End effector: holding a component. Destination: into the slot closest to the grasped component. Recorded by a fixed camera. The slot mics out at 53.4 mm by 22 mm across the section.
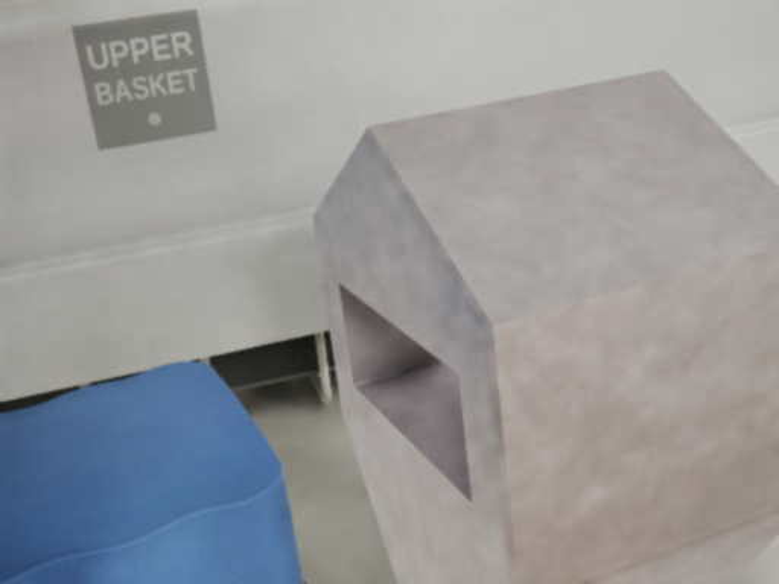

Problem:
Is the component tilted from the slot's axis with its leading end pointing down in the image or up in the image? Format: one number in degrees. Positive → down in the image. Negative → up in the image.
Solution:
-1.9

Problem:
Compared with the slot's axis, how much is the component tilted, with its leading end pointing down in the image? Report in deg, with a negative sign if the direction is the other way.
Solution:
-1.9

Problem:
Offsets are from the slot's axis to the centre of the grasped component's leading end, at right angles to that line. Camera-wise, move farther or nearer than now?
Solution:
Farther

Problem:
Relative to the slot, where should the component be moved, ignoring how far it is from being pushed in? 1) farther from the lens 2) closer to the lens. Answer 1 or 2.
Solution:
1

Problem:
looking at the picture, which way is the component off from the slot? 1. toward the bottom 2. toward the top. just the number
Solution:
1

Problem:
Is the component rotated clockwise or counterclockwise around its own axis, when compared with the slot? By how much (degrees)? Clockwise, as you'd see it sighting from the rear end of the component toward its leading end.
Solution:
0.3 deg counterclockwise

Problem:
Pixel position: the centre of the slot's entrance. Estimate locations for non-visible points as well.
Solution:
(397, 381)

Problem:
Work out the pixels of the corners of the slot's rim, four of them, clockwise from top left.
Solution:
(338, 282), (458, 373), (472, 503), (353, 385)

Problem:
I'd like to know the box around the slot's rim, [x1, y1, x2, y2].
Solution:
[338, 282, 472, 503]

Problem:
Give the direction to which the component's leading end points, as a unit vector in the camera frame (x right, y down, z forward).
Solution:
[0.91, -0.26, 0.32]

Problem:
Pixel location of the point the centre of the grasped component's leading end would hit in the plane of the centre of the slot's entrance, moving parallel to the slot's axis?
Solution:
(443, 415)

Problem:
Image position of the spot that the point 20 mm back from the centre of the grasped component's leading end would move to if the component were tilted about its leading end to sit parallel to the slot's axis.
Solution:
(123, 511)
